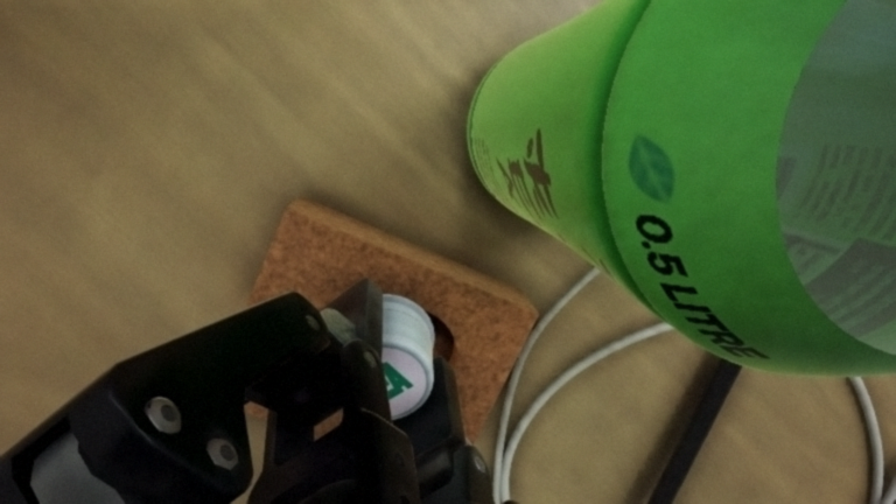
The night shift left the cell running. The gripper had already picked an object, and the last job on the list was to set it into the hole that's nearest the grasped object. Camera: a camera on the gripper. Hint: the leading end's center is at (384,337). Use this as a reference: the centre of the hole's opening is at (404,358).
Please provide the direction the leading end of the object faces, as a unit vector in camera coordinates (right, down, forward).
[-0.08, -0.43, 0.90]

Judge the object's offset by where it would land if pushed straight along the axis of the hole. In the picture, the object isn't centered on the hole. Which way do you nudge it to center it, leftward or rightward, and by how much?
Rightward, 7.0 mm

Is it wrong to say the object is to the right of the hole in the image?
Yes

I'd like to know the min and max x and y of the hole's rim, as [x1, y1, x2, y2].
[351, 307, 457, 406]

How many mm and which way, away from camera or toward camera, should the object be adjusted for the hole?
14.0 mm away from the camera.

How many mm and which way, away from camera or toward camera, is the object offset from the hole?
14.0 mm toward the camera.

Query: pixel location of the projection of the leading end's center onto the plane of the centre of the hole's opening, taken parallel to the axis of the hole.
(385,321)

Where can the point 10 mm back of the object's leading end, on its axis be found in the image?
(383,355)

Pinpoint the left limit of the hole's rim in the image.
(350,359)

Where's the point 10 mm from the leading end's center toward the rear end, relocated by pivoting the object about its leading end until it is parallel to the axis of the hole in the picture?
(383,349)

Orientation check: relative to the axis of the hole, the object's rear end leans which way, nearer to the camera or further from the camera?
Further

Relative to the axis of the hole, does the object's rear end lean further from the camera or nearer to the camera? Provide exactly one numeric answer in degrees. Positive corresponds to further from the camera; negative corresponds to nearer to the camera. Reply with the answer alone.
13

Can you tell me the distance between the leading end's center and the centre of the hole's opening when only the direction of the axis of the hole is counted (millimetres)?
15.7 mm
